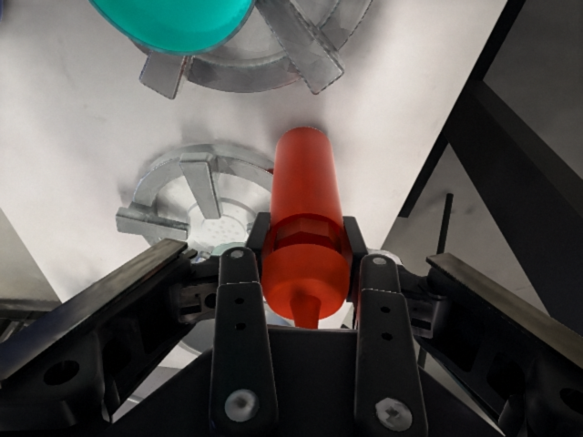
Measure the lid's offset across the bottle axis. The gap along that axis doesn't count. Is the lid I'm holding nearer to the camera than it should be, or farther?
It's nearer than it should be.
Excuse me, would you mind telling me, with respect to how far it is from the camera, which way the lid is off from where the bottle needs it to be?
Too near the camera
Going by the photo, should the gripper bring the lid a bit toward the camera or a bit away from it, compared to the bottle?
A bit away from the camera, 2 mm.
